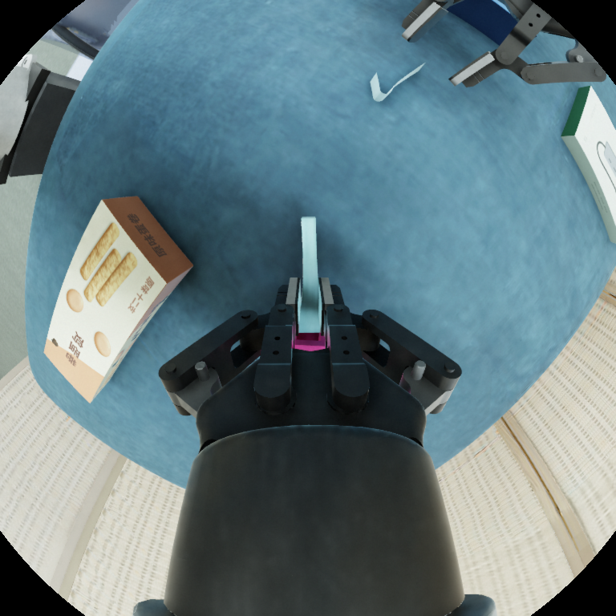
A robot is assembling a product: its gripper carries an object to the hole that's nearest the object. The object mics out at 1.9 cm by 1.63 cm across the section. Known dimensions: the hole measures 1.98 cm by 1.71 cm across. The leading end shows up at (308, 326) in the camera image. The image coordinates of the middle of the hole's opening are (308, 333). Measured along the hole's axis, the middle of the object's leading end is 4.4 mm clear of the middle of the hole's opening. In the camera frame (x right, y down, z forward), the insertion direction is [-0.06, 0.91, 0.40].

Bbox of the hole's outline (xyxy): [295, 326, 320, 340]
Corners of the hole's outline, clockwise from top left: (296, 326), (319, 327), (320, 340), (295, 339)
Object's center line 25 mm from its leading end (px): (307, 293)
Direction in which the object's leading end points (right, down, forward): [0.02, 0.92, 0.39]
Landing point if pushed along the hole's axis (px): (307, 331)
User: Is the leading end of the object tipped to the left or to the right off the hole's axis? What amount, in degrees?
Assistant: Right, 5 degrees
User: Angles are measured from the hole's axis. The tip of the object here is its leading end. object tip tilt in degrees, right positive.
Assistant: 5
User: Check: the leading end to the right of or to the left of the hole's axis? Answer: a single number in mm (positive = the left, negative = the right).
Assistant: 0.4
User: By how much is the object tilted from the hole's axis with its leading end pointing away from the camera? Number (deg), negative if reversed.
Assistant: -1
